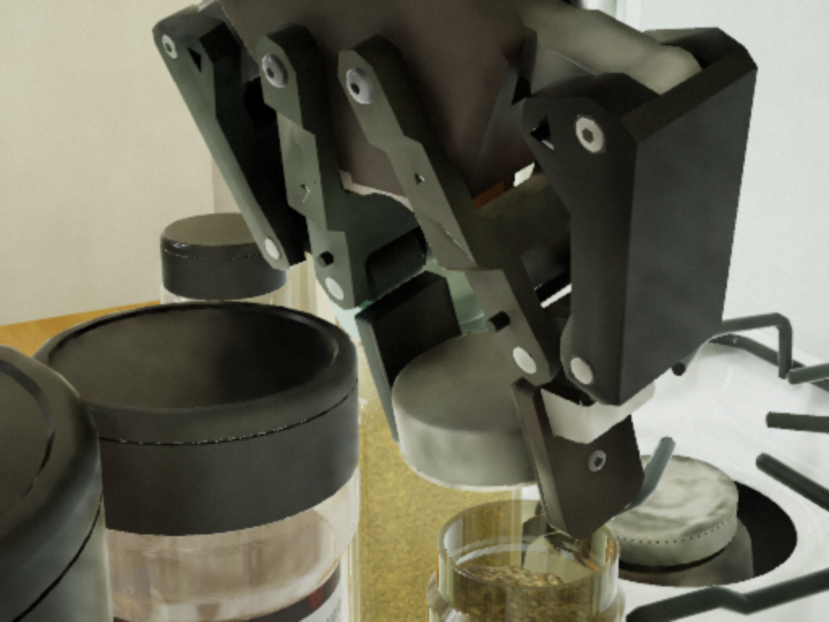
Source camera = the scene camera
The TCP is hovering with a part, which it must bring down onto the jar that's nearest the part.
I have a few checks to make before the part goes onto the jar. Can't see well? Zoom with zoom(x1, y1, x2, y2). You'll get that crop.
zoom(370, 232, 760, 622)
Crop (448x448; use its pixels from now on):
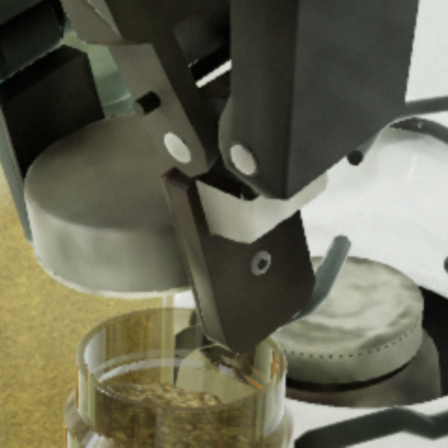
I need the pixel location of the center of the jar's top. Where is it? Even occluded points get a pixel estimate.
(180, 355)
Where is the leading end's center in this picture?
(156, 229)
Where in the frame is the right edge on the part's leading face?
(281, 217)
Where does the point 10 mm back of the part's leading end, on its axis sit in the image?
(148, 182)
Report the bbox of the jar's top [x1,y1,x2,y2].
[75, 306, 285, 411]
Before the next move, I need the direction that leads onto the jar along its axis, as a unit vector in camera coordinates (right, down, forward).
[0.00, 0.94, 0.34]
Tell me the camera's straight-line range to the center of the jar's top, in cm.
29.3 cm
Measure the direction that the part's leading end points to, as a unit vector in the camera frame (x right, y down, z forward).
[0.16, 0.89, 0.43]
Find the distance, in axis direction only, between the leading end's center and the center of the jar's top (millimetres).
25.2 mm
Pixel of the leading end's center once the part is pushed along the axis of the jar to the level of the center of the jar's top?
(153, 351)
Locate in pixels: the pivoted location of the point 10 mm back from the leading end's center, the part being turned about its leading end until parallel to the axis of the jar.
(157, 178)
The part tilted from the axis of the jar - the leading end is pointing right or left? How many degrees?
Right, 9°
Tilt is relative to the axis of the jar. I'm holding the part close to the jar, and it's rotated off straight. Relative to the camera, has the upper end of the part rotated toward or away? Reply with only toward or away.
toward
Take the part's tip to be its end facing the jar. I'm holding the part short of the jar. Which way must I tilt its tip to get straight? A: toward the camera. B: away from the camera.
A
